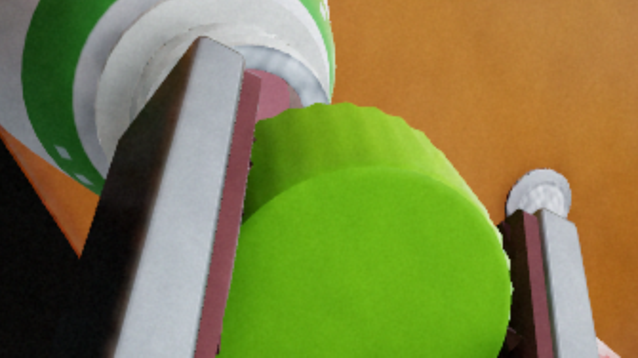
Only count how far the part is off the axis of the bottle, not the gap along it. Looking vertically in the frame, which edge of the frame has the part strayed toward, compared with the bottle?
The bottom edge

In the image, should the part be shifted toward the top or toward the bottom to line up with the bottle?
Toward the top

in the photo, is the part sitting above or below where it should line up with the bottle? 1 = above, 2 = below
2

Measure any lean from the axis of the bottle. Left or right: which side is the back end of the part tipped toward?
Left
